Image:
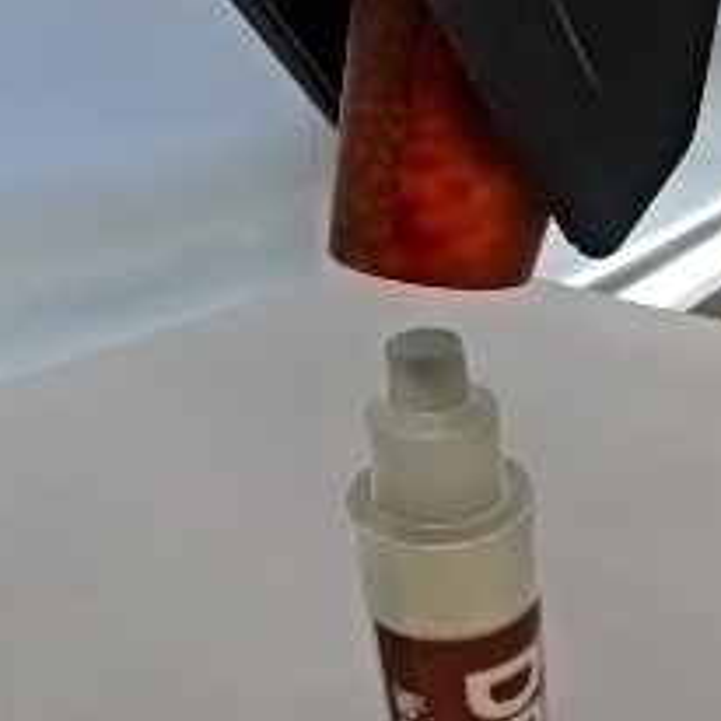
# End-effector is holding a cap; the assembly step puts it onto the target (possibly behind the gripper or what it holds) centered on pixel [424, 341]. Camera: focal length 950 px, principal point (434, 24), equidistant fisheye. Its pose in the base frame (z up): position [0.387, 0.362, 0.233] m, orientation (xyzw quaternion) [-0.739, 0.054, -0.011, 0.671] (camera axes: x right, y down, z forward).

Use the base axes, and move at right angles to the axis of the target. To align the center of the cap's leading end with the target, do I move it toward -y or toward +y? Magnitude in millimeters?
+y, 12 mm
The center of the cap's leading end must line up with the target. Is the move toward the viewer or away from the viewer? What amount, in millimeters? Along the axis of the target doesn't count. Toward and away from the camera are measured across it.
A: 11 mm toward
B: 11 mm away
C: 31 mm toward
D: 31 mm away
B
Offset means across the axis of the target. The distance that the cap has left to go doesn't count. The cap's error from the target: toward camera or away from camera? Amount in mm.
Toward camera, 11 mm.
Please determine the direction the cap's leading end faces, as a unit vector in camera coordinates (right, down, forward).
[-0.14, 0.99, -0.08]
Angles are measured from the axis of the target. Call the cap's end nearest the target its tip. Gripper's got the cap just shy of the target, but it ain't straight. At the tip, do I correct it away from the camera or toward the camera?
Away
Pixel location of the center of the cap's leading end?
(429, 267)
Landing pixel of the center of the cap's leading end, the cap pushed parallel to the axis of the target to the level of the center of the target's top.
(438, 404)
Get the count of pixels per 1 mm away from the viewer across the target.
4.9
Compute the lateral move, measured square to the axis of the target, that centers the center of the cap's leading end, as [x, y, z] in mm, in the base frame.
[-0.1, 11.5, 0.0]
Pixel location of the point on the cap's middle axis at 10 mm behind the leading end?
(449, 126)
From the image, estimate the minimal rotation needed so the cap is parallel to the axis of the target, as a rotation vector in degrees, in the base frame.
[9, -12, 0]
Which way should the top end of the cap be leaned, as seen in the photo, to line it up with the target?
Left
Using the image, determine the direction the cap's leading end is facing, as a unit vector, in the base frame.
[-0.21, -0.16, -0.97]
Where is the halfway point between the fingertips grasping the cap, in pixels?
(531, 167)
